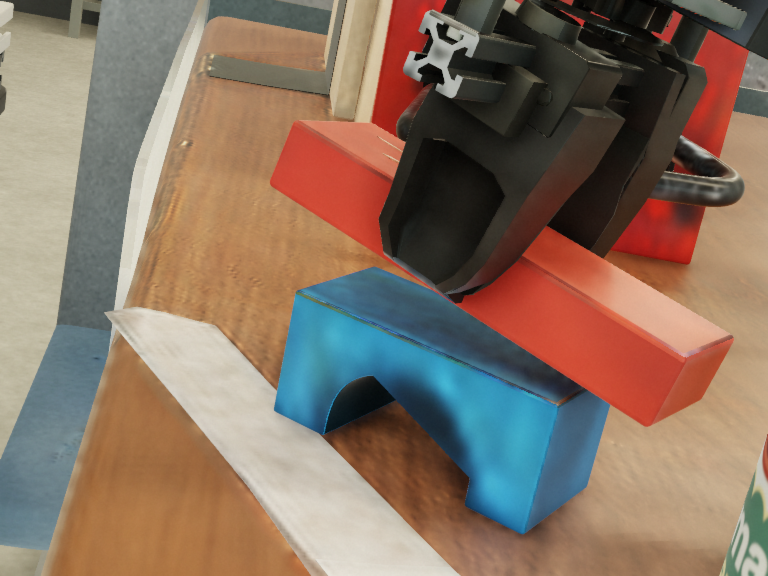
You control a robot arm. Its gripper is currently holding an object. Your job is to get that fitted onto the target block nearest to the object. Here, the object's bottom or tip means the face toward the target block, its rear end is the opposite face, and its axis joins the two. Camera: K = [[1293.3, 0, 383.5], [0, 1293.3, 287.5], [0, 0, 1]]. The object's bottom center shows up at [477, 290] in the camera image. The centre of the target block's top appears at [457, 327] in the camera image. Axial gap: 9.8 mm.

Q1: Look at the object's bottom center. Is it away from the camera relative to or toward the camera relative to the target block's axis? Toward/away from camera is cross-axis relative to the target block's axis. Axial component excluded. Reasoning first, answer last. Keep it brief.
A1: Bottom at [477, 290], target block at [457, 327]
Gap along the axis ≈ 9.8 mm
Pushed straight on, it lands at [466, 337]
Its miss has a component of 7.2 px toward the camera
Scale that way ≈ 1.82 px/mm
Offset = 7.2 / 1.82 = 4.0 mm
So: Toward

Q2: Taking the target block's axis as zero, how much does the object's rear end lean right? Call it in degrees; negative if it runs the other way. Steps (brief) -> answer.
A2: Bottom at [477, 290]
10 mm back along its center line: [499, 245]
If it were straight, that would be at [489, 241]
The difference has a component of 10.5 px right
At about 5.33 px/mm, that's 10.5 / 5.33 = 2.0 mm
Its rear end leans asin(2.0 / 10) = 12° that way, so its bottom points left
So: 12

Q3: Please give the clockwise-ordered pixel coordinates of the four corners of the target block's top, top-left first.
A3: [292, 289], [374, 264], [624, 367], [559, 406]

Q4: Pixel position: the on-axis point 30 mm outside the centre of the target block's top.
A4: [491, 182]

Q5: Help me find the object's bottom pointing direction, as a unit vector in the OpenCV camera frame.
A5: [-0.39, 0.86, 0.33]

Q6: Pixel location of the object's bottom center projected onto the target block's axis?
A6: [468, 281]
